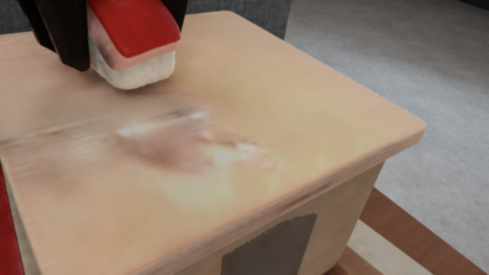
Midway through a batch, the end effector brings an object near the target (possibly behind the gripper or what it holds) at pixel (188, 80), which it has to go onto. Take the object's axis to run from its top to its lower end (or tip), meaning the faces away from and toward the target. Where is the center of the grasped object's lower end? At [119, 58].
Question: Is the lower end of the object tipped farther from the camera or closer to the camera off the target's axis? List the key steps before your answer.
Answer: Lower end at [119, 58]
20 mm back along its center line: [117, 14]
If it were straight, that would be at [115, 13]
The difference has a component of 1.3 px closer to the camera
At about 0.86 px/mm, that's 1.3 / 0.86 = 1.5 mm
Its top leans asin(1.5 / 20) = 4° that way, so its lower end points farther from the camera
So: Farther
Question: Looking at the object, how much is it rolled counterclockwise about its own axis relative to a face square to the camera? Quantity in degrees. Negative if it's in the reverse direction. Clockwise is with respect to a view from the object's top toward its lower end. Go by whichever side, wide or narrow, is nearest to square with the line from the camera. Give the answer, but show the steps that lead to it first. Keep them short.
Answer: Across its lower end, its midline runs from [88, 66] to [146, 52]
Square to the camera, that would run from [84, 57] to [152, 59]
So it's rolled about 30° counterclockwise
So: 30
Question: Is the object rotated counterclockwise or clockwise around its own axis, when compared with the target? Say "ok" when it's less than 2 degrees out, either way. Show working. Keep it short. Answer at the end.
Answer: Across its lower end, its midline runs from [88, 66] to [146, 52]
Matched to the target, that would run from [86, 63] to [149, 54]
So it's rolled about 9° counterclockwise
So: Counterclockwise
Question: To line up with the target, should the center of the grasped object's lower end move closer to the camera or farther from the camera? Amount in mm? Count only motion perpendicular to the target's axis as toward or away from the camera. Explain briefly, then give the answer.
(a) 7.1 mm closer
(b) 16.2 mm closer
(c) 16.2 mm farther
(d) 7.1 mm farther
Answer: Lower end at [119, 58], target at [188, 80]
Gap along the axis ≈ 6.3 mm
Pushed straight on, it lands at [120, 71]
Its miss has a component of 7.5 px farther from the camera
Scale that way ≈ 1.06 px/mm
Offset = 7.5 / 1.06 = 7.1 mm
So: a
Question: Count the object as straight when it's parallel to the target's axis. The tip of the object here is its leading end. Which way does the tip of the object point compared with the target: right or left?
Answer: Left
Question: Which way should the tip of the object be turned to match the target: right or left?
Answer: Right
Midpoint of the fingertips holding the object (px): [116, 42]
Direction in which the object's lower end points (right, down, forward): [-0.18, 0.75, 0.63]
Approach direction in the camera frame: [-0.12, 0.80, 0.59]
